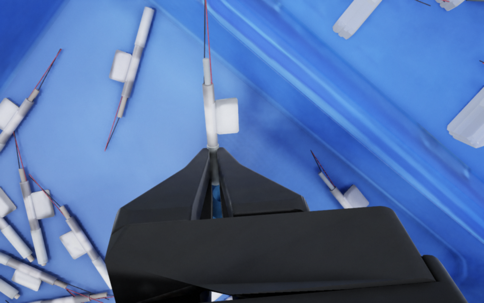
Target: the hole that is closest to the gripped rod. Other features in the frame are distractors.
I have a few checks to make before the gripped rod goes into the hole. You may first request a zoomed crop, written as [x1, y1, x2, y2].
[140, 120, 260, 240]
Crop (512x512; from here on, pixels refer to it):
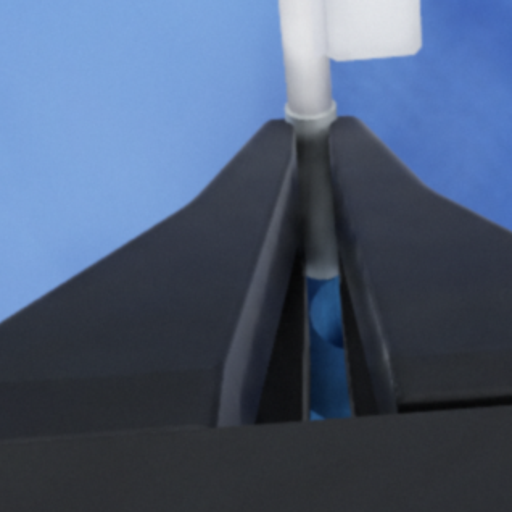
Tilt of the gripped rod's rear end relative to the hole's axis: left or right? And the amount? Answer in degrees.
0°
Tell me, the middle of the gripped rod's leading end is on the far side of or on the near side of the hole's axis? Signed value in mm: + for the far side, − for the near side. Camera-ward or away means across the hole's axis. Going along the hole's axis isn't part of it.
3.3
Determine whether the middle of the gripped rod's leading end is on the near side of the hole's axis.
No
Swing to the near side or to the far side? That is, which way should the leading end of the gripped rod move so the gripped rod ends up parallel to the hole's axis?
Far side
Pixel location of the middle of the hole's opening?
(361, 309)
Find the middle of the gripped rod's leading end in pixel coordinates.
(323, 266)
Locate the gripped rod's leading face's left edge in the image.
(298, 268)
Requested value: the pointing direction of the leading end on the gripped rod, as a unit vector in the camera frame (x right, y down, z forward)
[0.03, 0.85, 0.53]
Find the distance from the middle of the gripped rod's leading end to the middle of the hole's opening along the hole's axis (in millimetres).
3.6
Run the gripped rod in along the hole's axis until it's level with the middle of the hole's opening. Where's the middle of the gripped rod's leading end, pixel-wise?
(324, 288)
